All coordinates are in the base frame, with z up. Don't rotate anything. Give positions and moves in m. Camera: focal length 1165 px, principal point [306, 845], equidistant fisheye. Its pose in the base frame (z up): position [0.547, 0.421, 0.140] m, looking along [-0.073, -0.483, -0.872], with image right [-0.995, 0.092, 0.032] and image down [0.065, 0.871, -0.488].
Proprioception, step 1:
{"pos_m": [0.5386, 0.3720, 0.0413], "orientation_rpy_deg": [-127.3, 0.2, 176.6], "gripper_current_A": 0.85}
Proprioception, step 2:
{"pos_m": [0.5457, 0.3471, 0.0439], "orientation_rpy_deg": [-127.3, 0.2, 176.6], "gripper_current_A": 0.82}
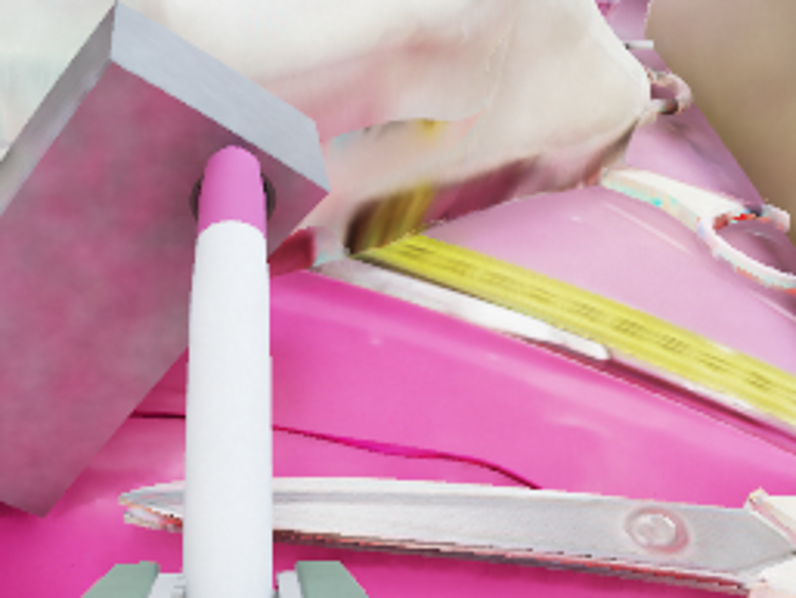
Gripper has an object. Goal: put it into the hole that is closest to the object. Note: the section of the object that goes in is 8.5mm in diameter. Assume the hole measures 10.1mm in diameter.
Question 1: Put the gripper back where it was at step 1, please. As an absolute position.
[0.5386, 0.3720, 0.0413]
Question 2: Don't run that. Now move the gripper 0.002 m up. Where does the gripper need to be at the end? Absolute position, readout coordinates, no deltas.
[0.5457, 0.3471, 0.0459]
